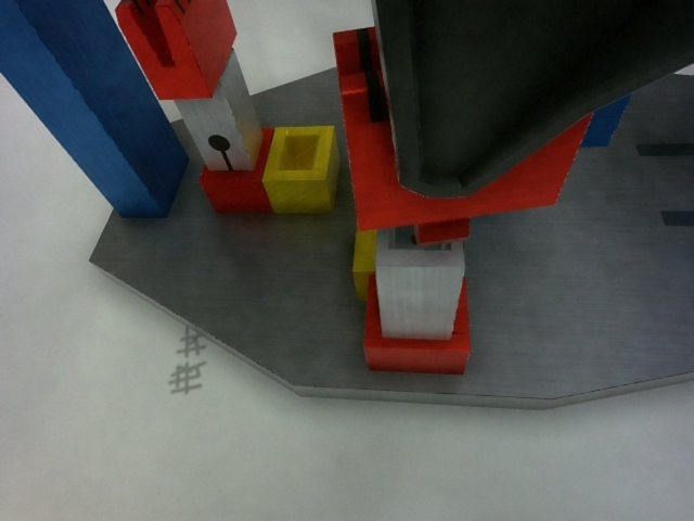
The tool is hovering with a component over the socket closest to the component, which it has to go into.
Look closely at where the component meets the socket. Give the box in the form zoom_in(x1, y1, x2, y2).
zoom_in(340, 130, 520, 310)
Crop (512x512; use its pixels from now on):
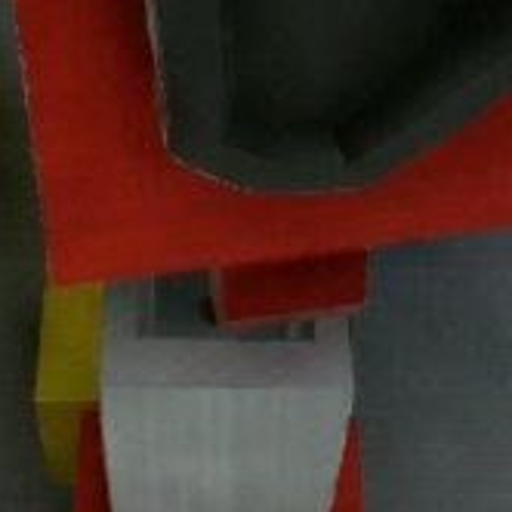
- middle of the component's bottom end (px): [282, 305]
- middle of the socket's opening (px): [224, 288]
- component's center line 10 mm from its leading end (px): [290, 232]
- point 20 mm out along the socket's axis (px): [230, 132]
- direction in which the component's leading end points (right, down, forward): [0.10, 0.56, 0.82]
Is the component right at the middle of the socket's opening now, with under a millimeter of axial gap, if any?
yes
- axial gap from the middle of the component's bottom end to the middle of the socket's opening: 0.001 m
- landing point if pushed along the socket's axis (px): [281, 309]
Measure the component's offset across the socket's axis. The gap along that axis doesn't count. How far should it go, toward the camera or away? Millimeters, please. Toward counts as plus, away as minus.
-2 mm
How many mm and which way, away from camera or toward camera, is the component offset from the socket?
2 mm toward the camera.
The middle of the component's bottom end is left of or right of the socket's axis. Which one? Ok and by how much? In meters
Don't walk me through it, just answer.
right, 0.005 m
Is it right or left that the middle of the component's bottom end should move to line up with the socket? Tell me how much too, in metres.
left, 0.005 m
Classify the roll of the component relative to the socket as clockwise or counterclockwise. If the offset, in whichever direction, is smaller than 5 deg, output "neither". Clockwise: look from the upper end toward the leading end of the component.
counterclockwise
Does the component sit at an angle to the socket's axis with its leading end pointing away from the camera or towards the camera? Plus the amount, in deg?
towards, 0.6 deg
